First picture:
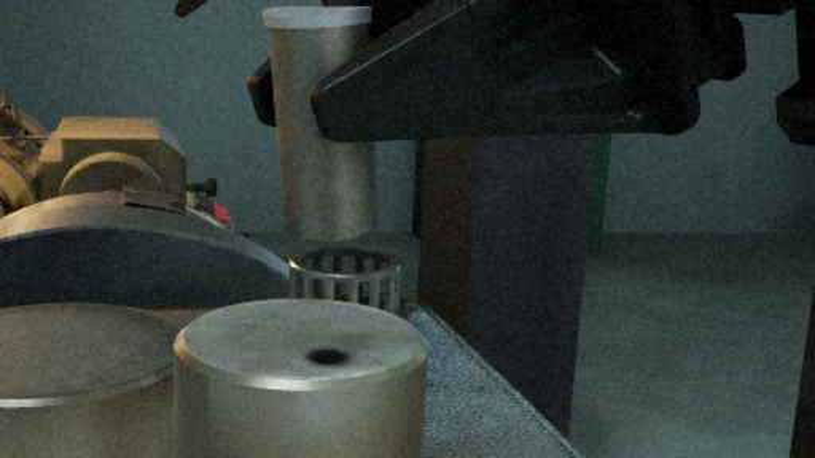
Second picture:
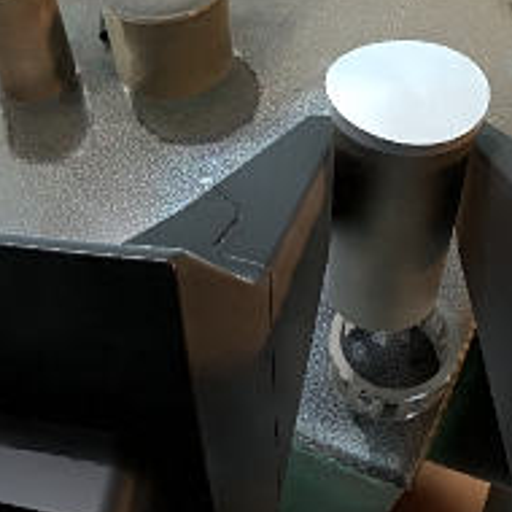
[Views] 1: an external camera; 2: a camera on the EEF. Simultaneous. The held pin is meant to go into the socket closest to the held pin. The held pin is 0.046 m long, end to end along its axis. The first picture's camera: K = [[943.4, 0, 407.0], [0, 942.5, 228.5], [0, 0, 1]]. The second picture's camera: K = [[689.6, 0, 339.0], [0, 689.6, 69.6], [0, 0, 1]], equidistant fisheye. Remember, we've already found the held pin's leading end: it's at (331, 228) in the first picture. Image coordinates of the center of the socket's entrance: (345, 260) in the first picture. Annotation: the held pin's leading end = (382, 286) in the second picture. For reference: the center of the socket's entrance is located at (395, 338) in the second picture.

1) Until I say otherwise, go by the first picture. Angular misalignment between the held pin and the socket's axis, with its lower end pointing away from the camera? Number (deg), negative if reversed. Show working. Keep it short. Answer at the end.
If it were straight, the held pin would be seen about 77° from end-on
It's seen about 73° from end-on
Its rear end leans 77 - 73 = 4° towards the camera, so its lower end points away from the camera
=> 4
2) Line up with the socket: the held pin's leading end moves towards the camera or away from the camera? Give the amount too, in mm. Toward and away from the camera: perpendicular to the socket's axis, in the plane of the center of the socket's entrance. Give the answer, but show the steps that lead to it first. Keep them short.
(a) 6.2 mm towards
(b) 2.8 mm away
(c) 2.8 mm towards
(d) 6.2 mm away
The first picture: lower end at (331, 228), socket at (345, 260)
The second picture: lower end at (382, 286), socket at (395, 338)
Let g be the gap along the axis, d the offset away from the first picture's camera, and s the offset to the right in the first picture
s ≈ -3.2 mm
In the first picture it looks 6.8 mm out along the axis: 0.97 g + 0.25 d = 6.8
In the second picture it looks -4.7 mm across the axis (right is positive): 0.94 d - 0.35 s = -4.7
Solving: g = 8.6 mm, d = -6.2 mm
=> d
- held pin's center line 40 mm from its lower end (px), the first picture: (319, 38)
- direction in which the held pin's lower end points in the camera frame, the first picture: [0.04, 0.95, 0.30]
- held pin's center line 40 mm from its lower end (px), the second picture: (404, 117)
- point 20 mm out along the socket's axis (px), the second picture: (409, 289)
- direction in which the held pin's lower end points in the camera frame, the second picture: [-0.03, 0.79, 0.61]
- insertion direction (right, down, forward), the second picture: [-0.04, 0.71, 0.70]
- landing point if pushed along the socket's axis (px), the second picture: (377, 307)
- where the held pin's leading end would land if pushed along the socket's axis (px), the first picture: (330, 267)
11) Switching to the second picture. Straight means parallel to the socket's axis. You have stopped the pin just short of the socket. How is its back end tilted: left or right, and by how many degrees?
Left, 2°
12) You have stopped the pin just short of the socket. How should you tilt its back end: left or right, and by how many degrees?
Right, 2°
